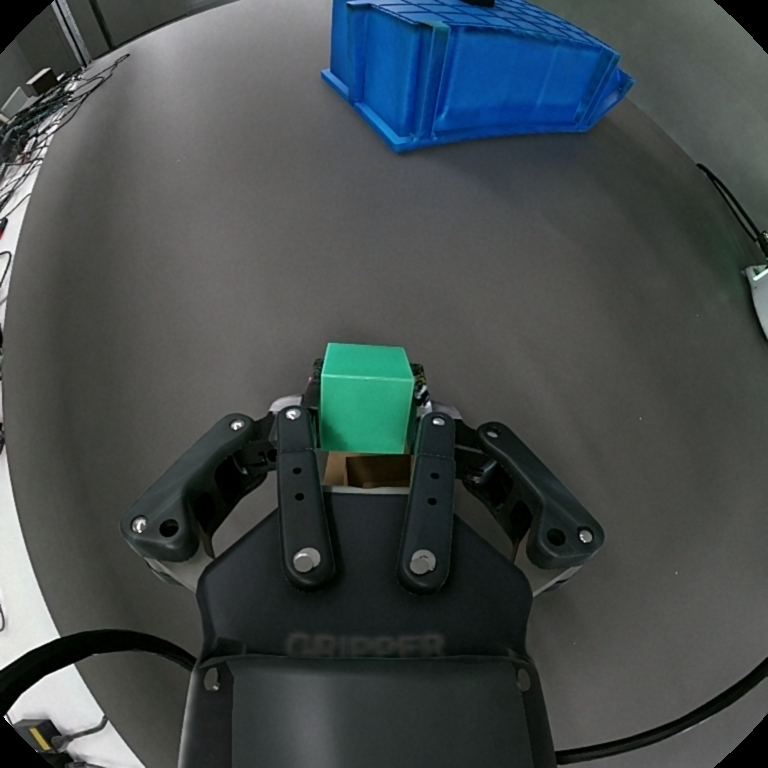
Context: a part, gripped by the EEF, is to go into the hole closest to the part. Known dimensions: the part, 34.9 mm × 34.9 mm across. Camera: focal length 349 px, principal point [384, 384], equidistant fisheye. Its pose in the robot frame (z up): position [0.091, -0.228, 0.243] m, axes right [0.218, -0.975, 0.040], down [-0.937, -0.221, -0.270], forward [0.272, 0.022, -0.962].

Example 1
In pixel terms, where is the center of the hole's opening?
[379, 471]
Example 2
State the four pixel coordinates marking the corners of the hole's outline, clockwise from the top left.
[345, 456], [410, 453], [420, 488], [342, 492]
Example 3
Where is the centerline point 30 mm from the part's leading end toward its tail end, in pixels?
[366, 370]
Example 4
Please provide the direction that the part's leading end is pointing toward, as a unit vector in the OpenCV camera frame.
[-0.10, 0.89, 0.44]
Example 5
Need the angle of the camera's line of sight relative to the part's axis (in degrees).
56°
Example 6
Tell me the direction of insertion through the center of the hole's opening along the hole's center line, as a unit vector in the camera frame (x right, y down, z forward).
[0.02, 0.96, 0.27]
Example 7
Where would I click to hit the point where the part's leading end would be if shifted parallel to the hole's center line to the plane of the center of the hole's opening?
[364, 477]
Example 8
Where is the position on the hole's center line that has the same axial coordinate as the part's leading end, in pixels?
[378, 425]
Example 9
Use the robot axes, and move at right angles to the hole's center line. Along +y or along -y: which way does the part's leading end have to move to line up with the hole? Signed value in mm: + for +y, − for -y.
-7.0
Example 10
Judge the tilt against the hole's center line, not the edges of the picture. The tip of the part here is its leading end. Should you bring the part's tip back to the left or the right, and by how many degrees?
The right, 6°
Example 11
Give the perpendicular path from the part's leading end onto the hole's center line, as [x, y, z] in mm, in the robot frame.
[4.5, -7.0, -4.1]
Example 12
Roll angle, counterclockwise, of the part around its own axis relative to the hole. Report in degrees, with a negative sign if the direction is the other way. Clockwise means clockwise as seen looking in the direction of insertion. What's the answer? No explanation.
1
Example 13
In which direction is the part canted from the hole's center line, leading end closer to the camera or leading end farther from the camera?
farther
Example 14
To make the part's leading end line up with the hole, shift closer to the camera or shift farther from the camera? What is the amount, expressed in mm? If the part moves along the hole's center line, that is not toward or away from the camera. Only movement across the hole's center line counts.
farther, 4.8 mm
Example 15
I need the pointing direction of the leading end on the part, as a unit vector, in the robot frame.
[-0.74, -0.09, -0.67]
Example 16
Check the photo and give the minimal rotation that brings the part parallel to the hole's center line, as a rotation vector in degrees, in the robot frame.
[-6, 10, 5]
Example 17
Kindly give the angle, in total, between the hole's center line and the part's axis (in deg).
12°
